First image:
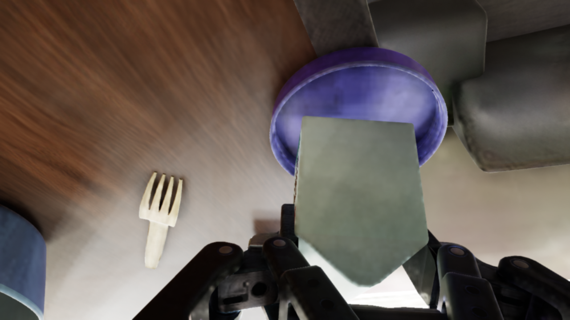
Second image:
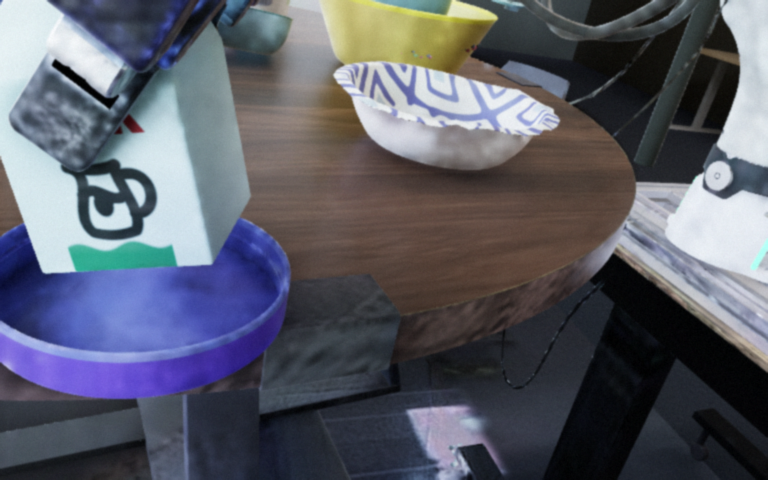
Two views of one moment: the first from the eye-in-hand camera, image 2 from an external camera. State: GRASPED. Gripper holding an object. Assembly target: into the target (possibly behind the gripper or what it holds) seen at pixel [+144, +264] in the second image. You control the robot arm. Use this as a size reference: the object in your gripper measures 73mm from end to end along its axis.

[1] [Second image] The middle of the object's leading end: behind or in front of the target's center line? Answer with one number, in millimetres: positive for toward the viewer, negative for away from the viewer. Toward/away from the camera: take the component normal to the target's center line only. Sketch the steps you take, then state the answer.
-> The second image: leading end at (158,232), target at (144,264)
The first image: leading end at (347,146), target at (355,138)
Let g be the gap along the axis, d the offset away from the second image's camera, and s the offset to the right in the second image
s ≈ 4.1 mm
In the second image it looks 10.2 mm out along the axis: 0.85 g + 0.52 d - 0.01 s = 10.2
In the first image it looks -4.9 mm across the axis (right is positive): -1.0 d - 0.04 s = -4.9
Solving: g = 9.2 mm, d = 4.7 mm
Answer: -4.7

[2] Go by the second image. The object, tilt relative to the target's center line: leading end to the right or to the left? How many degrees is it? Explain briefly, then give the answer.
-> Leading end at (158,232)
30 mm back along its center line: (134,142)
If it were straight, that would be at (159,144)
The difference has a component of 25.1 px to the left
At about 3.57 px/mm, that's 25.1 / 3.57 = 7.0 mm
Its back end leans asin(7.0 / 30) = 13° that way, so its leading end points to the right
Answer: 13 deg right

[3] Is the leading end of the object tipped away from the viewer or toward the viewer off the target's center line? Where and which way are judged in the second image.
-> Toward
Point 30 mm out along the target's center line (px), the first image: (362,181)
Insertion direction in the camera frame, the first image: [0.04, -0.73, 0.68]
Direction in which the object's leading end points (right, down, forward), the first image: [0.06, -0.88, 0.48]
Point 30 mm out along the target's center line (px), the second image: (144,178)
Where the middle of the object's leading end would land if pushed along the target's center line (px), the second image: (157,256)
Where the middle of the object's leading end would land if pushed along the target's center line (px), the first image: (345,134)

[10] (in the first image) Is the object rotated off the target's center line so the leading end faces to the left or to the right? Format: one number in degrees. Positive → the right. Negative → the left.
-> 5

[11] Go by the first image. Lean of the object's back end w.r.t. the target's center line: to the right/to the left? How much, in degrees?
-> 5 deg left

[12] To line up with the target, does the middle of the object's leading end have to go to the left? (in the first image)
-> No

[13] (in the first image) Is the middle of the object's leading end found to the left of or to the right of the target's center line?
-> Left
